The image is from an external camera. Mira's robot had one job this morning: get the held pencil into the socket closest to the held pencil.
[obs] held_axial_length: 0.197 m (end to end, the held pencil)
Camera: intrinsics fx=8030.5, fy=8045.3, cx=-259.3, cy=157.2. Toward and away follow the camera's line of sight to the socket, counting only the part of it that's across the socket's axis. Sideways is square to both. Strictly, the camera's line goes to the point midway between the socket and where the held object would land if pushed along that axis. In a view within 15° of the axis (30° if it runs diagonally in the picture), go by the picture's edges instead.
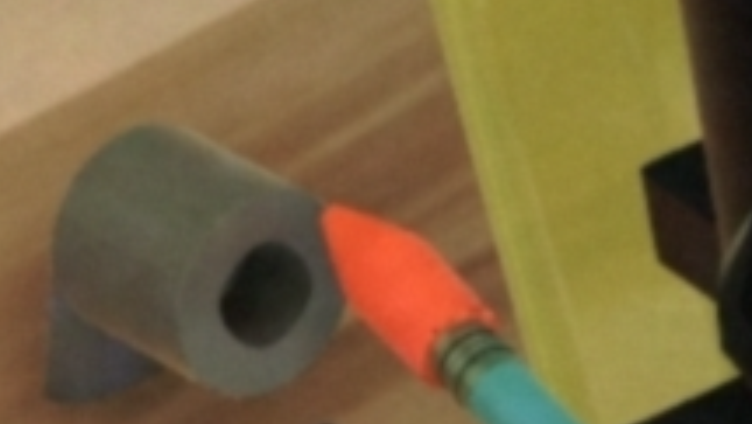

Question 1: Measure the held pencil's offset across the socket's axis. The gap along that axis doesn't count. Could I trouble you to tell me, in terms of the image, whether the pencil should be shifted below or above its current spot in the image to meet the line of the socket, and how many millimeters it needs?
Below, 10.0 mm
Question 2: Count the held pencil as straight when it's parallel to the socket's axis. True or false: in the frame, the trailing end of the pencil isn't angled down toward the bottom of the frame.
False
